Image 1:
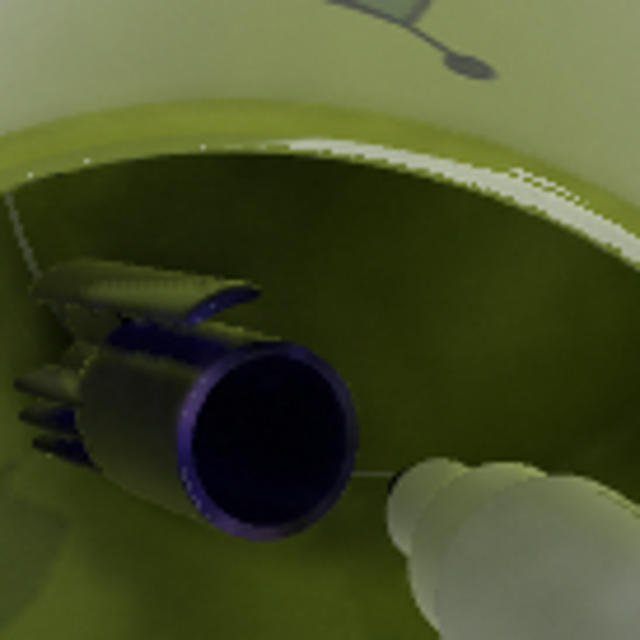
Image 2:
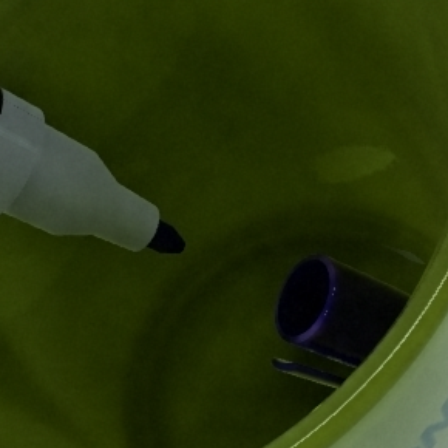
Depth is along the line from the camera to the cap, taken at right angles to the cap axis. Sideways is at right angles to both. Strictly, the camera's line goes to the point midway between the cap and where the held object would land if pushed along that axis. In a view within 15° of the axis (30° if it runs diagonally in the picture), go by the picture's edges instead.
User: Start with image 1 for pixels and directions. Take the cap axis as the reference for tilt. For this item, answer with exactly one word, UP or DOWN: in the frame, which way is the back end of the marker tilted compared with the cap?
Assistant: DOWN

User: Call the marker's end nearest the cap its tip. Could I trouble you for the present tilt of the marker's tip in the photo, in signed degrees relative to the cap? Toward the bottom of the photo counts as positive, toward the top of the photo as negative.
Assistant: -7°

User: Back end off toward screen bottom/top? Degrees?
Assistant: Toward screen bottom, 7°

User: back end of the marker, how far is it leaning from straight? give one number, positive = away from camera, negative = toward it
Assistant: -5°
